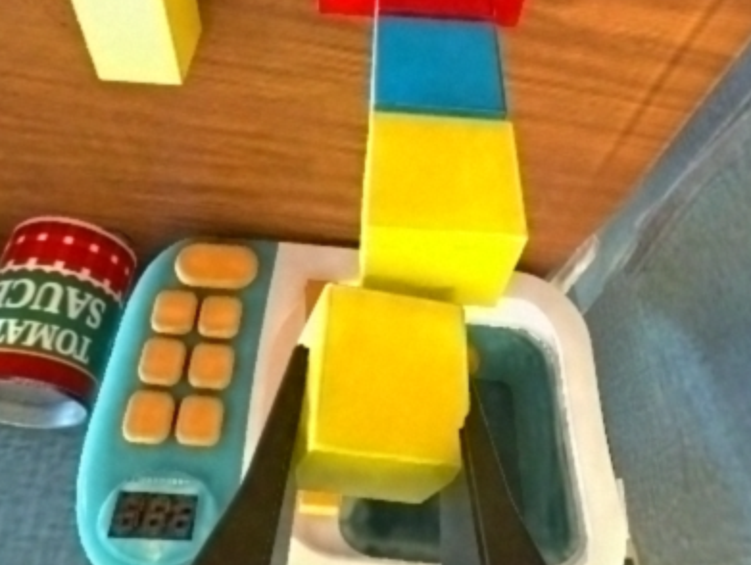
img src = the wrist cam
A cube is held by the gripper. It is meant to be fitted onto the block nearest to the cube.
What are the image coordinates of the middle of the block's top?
(436, 271)
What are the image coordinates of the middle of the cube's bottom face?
(377, 322)
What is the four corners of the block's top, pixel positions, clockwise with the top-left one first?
(362, 227), (530, 239), (499, 310), (355, 300)
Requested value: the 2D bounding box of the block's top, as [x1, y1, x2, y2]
[355, 227, 530, 310]
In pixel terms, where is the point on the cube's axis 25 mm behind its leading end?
(372, 453)
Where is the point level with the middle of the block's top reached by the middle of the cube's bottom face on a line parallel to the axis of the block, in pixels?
(378, 307)
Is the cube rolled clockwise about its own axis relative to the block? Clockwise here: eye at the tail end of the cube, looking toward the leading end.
Yes
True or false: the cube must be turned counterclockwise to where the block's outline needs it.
True
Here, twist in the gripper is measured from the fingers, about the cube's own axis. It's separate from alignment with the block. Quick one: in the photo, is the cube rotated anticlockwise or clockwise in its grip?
It's rotated clockwise in its grip.
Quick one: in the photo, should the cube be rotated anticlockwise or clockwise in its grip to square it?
It should be rotated anticlockwise in its grip.
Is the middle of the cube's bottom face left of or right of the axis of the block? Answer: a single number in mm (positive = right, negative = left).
-12
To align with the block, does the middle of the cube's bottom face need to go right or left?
Right
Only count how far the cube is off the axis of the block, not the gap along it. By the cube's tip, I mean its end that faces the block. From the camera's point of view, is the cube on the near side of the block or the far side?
The far side.
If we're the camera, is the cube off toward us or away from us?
away from us
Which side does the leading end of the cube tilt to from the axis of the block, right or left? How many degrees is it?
0°
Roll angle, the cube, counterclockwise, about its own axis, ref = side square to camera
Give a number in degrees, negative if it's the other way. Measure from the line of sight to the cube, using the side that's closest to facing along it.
-15
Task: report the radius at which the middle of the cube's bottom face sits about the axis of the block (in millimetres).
20 mm
